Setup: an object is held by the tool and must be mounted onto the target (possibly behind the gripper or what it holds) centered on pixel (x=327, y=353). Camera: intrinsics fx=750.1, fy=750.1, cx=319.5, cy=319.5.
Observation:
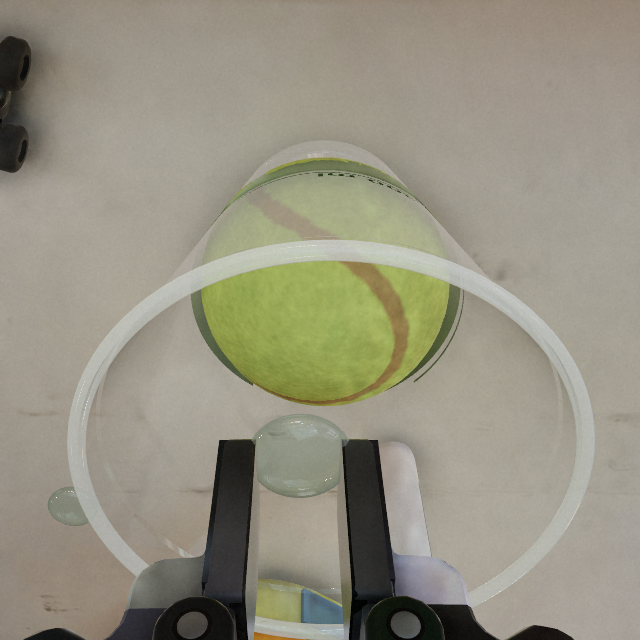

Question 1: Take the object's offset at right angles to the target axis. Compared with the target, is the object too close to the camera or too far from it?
Too far
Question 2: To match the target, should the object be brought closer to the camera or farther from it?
Closer
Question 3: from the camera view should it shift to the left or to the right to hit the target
to the right
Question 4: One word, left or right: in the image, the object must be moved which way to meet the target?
right
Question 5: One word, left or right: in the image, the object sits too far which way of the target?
left
